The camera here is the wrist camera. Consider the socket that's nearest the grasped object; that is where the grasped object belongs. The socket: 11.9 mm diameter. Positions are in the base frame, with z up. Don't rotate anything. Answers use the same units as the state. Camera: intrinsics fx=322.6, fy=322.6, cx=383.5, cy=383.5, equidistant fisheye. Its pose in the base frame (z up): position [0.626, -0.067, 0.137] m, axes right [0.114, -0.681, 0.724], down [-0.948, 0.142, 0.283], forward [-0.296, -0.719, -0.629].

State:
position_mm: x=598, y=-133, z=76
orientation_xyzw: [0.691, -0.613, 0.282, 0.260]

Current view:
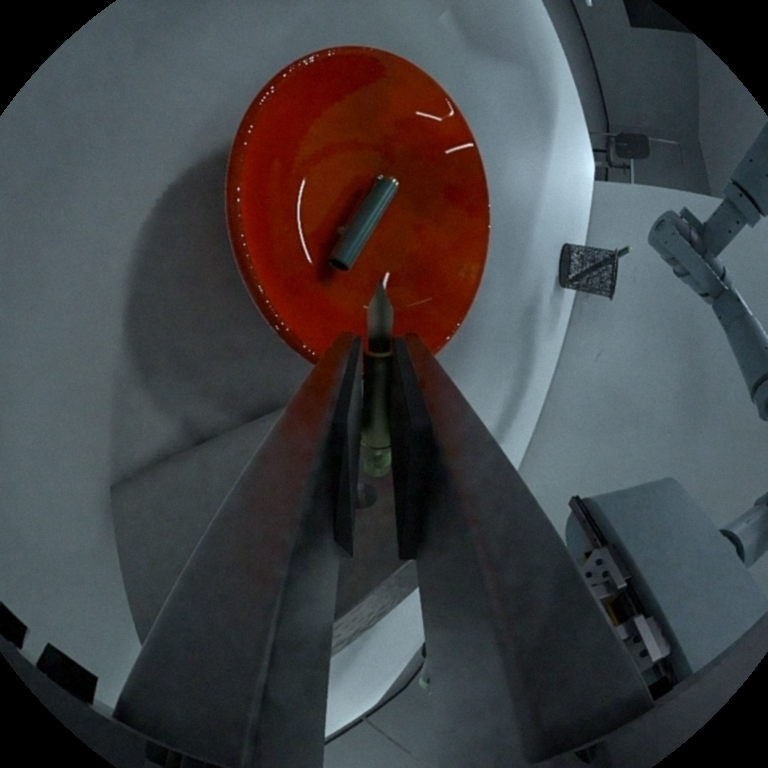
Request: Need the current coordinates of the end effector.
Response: x=598, y=-133, z=76
